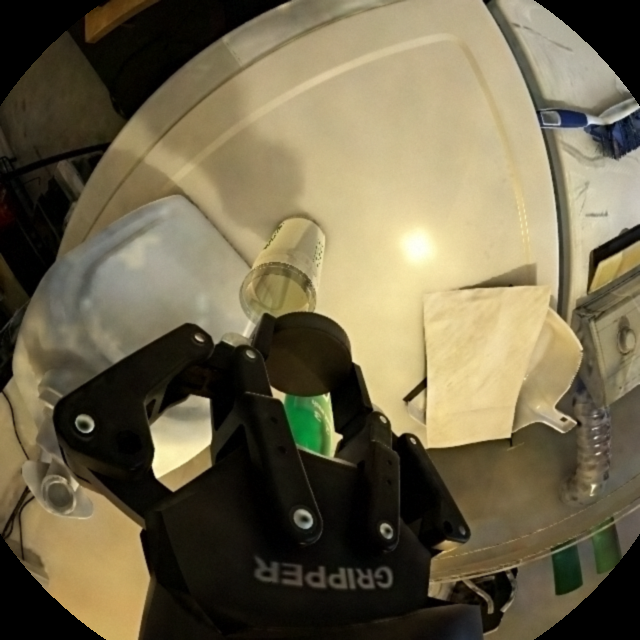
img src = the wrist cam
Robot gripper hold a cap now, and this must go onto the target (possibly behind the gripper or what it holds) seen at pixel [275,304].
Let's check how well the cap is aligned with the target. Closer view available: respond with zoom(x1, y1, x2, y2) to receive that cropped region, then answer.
zoom(230, 190, 470, 430)
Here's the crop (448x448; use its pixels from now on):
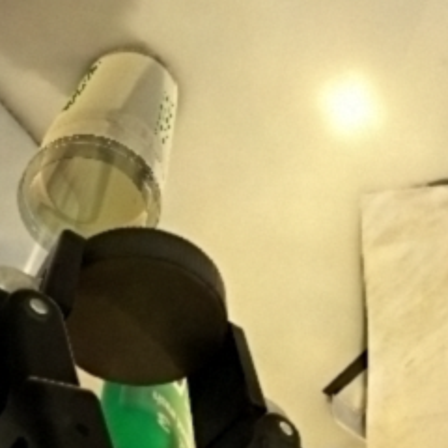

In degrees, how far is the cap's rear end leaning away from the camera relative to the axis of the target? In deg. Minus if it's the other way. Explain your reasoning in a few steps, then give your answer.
Leading end at [139, 299]
10 mm back along its center line: [137, 322]
If it were straight, that would be at [135, 324]
The difference has a component of 2.2 px towards the camera
At about 2.38 px/mm, that's 2.2 / 2.38 = 0.9 mm
Its rear end leans asin(0.9 / 10) = 5° that way, so its leading end points away from the camera
Final answer: -5

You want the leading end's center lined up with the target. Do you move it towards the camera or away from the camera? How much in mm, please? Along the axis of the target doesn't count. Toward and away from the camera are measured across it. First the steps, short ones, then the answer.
Leading end at [139, 299], target at [85, 212]
Gap along the axis ≈ 19.2 mm
Pushed straight on, it lands at [146, 258]
Its miss has a component of 28.8 px away from the camera
Scale that way ≈ 2.47 px/mm
Offset = 28.8 / 2.47 = 11.7 mm
Final answer: Towards, 11.7 mm

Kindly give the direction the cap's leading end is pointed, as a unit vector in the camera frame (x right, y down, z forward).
[0.01, -0.55, 0.83]

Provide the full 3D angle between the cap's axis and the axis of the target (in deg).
6°
